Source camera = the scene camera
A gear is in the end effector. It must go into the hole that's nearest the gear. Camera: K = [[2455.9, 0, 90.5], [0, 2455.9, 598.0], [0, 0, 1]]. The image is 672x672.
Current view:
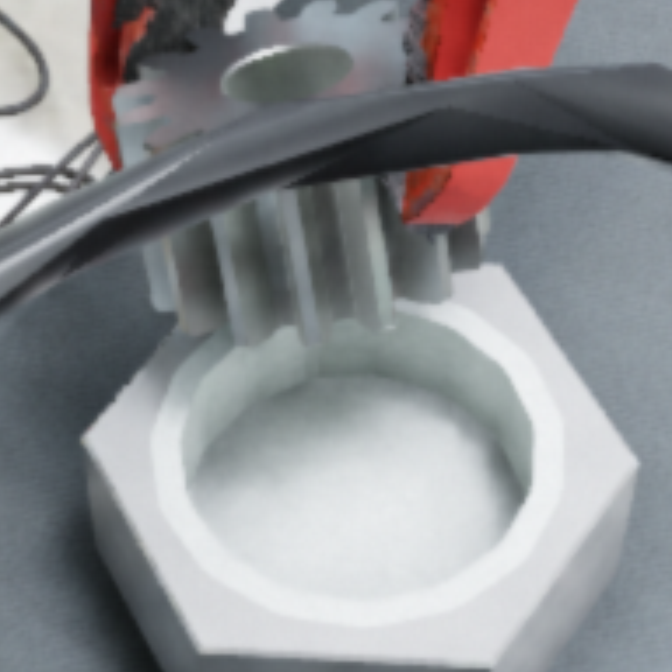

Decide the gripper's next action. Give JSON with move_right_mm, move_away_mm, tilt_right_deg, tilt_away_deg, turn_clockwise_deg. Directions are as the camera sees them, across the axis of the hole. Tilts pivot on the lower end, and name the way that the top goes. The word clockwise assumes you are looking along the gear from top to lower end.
{"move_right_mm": 5.2, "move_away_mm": -20.1, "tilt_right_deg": 9, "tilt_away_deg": -23, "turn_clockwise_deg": 0}
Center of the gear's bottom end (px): (318, 260)
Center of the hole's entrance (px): (356, 447)
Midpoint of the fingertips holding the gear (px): (292, 205)
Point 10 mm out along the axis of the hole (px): (358, 400)
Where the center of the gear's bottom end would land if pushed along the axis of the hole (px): (317, 315)
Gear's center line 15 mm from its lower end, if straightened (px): (318, 181)
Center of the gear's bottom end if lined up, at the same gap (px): (358, 395)
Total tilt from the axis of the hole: 24.9 degrees
